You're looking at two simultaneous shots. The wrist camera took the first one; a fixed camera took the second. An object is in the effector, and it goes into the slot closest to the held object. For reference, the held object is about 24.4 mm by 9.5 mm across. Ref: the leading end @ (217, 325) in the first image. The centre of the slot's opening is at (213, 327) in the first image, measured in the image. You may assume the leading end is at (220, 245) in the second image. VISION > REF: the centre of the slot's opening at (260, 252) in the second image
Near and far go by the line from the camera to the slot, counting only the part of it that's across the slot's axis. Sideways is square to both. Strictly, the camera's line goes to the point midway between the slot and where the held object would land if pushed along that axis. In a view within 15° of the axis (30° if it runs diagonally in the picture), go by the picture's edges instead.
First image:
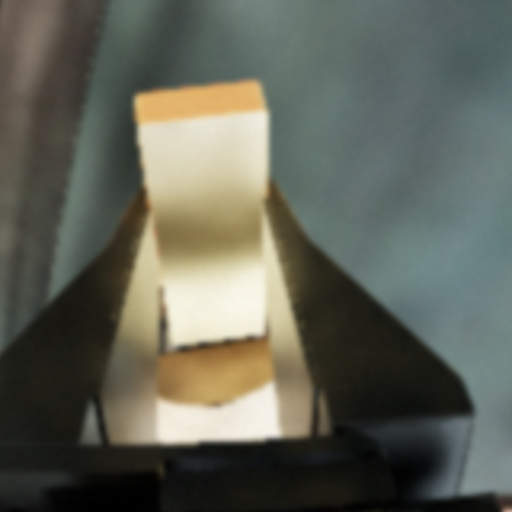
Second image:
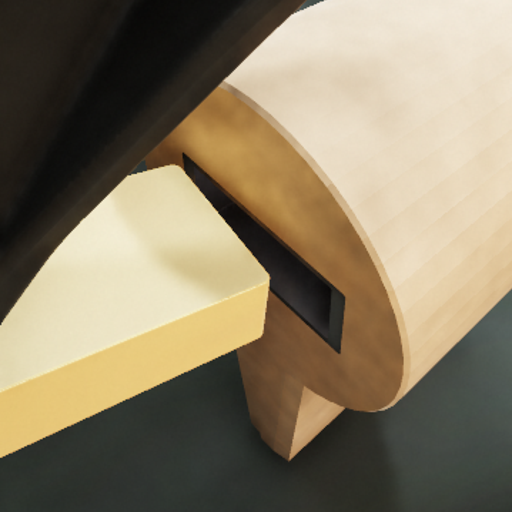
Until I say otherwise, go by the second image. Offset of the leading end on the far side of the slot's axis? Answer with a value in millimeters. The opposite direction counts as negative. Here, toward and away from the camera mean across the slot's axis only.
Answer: -2.2
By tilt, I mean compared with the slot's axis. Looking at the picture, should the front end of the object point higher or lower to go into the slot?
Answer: higher
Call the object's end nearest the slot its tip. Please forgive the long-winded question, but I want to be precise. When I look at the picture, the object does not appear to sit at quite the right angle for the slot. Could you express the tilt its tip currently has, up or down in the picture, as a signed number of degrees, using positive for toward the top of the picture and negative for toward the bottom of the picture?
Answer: -13.7°
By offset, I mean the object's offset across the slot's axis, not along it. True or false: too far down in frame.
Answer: False
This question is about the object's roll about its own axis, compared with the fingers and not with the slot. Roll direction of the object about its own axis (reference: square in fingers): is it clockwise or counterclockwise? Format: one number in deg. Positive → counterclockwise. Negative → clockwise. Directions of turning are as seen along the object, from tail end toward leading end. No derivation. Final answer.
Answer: +5.9
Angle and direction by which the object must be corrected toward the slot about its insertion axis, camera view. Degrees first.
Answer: 5.3° clockwise
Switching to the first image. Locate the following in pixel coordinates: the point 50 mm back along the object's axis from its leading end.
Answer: (206, 193)
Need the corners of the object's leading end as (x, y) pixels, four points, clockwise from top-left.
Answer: (169, 316), (259, 305), (265, 334), (172, 346)
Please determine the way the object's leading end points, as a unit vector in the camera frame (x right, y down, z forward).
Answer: [0.00, 0.66, 0.75]
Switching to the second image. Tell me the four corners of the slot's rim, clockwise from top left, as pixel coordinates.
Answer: (193, 166), (331, 289), (328, 340), (200, 221)
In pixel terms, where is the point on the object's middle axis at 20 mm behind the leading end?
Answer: (37, 309)
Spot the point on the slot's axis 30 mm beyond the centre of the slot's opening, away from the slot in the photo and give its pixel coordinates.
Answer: (19, 416)
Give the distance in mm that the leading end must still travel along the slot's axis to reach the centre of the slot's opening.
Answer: 4.4 mm
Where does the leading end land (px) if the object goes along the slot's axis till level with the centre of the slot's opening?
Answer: (249, 226)
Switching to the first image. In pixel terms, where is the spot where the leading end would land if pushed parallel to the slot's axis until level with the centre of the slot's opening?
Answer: (220, 336)
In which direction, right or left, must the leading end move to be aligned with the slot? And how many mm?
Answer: Left, 1.1 mm
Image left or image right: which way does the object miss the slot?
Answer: Image right
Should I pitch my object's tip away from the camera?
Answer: No.
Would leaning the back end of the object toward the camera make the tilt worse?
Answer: Yes
